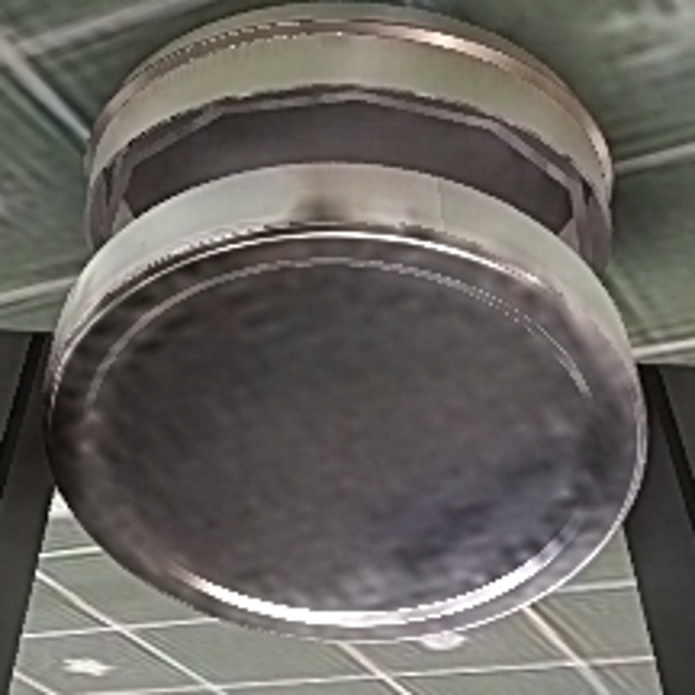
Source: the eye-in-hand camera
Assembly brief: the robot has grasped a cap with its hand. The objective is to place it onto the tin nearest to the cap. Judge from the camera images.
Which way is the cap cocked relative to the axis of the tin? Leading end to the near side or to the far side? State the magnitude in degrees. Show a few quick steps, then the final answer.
If it were straight, the cap would be seen about 65° from end-on
It's seen about 48° from end-on
Its rear end leans 65 - 48 = 17° to the near side, so its leading end points to the far side
Final answer: far side, 17 degrees

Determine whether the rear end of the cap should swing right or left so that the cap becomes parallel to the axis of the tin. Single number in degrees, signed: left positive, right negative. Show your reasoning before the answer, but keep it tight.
Leading end at (337, 391)
10 mm back along its center line: (338, 465)
If it were straight, that would be at (336, 480)
The difference has a component of 1.4 px right
At about 9.19 px/mm, that's 1.4 / 9.19 = 0.2 mm
Its rear end leans asin(0.2 / 10) = 1° that way, so its leading end points left
Final answer: +1

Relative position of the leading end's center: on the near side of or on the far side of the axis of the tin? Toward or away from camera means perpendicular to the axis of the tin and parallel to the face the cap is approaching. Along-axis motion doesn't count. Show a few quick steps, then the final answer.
Leading end at (337, 391), tin at (342, 249)
Gap along the axis ≈ 15.3 mm
Pushed straight on, it lands at (338, 272)
Its miss has a component of 23.3 px to the far side
Scale that way ≈ 4.32 px/mm
Offset = 23.3 / 4.32 = 5.4 mm
Final answer: far side

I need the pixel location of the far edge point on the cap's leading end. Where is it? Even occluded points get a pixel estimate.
(337, 578)
